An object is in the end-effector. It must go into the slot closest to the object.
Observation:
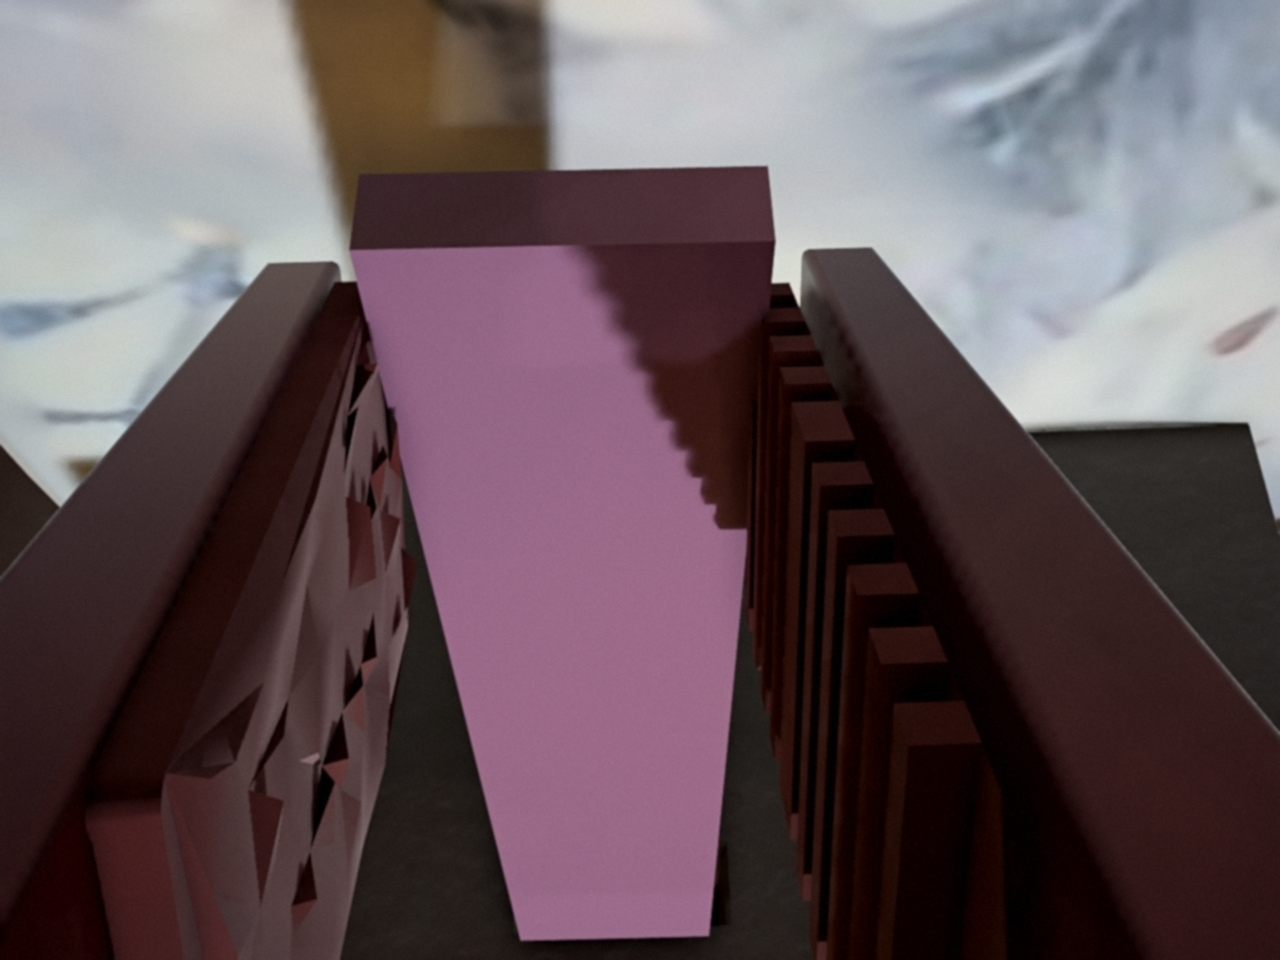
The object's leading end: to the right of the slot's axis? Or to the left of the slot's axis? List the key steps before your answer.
Leading end at [614, 914], slot at [621, 886]
Gap along the axis ≈ 5.4 mm
Pushed straight in, it lands at [615, 924]
Its miss has a component of 6.5 px to the left
Scale that way ≈ 9.16 px/mm
Offset = 6.5 / 9.16 = 0.7 mm
Answer: Left
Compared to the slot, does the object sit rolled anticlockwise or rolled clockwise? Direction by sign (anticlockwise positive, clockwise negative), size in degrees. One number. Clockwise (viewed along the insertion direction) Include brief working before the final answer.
Across its leading end, its midline runs from [521, 916] to [707, 912]
Matched to the slot, that would run from [521, 918] to [707, 910]
So it's rolled about 1° clockwise
Answer: -1
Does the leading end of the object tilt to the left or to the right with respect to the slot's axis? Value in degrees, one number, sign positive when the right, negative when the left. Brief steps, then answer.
Leading end at [614, 914]
50 mm back along its center line: [599, 702]
If it were straight, that would be at [605, 782]
The difference has a component of 7.4 px to the left
At about 13.25 px/mm, that's 7.4 / 13.25 = 0.6 mm
Its back end leans asin(0.6 / 50) = 1° that way, so its leading end points to the right
Answer: 1
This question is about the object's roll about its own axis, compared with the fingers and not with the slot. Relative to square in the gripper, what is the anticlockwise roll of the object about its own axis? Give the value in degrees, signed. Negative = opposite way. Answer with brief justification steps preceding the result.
Across its leading end, its midline runs from [521, 916] to [707, 912]
Square in the fingers, that would run from [521, 918] to [707, 910]
So it's rolled about 1° clockwise
Answer: -1
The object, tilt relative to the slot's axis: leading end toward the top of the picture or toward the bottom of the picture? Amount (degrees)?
Down, 7 deg
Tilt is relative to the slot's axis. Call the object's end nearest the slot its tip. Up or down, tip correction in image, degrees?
Up 7°
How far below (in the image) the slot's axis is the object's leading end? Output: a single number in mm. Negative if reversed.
4.0
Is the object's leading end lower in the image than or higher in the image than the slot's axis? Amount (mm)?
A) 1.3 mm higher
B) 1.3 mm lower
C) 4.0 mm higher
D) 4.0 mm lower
D
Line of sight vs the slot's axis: 12 deg
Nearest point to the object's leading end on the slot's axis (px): [621, 875]
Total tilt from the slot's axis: 7 deg
